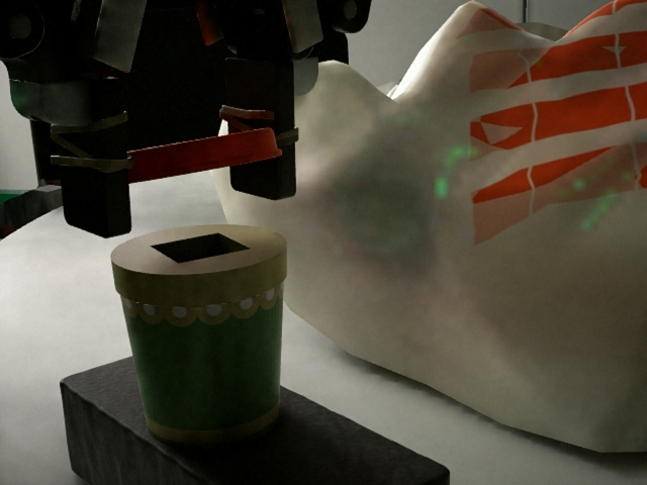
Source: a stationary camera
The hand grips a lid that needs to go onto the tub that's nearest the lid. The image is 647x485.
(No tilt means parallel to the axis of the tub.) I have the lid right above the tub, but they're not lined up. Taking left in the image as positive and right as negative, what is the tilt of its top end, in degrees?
5°
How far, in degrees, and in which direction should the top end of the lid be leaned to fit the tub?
5° to the right
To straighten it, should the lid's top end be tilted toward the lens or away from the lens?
Toward the lens, 10 degrees.
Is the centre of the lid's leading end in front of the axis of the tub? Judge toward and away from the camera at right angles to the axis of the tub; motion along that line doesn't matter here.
no
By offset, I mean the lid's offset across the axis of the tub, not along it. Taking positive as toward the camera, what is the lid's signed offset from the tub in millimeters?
-3.8 mm
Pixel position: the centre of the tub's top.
[199, 246]
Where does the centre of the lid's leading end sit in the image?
[185, 171]
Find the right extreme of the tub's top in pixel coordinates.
[286, 238]
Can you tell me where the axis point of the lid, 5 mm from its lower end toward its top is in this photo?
[181, 152]
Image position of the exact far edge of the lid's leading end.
[186, 168]
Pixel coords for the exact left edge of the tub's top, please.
[109, 254]
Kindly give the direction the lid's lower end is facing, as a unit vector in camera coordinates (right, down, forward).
[0.17, 0.98, 0.12]
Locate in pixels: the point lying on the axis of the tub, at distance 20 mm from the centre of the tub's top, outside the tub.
[192, 172]
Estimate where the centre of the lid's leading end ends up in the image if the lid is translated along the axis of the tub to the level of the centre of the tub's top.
[191, 243]
